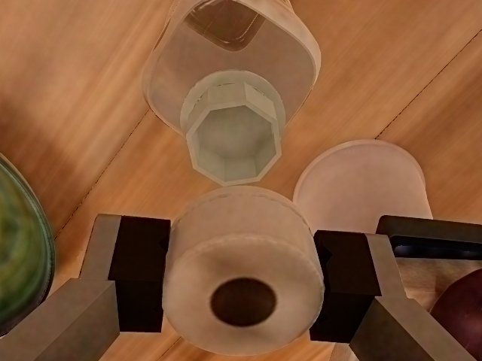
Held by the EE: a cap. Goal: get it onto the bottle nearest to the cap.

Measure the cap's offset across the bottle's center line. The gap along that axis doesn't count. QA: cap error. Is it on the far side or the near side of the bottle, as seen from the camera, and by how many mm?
Far side, 9.0 mm
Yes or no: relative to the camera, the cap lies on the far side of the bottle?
Yes
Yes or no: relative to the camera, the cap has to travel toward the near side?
Yes
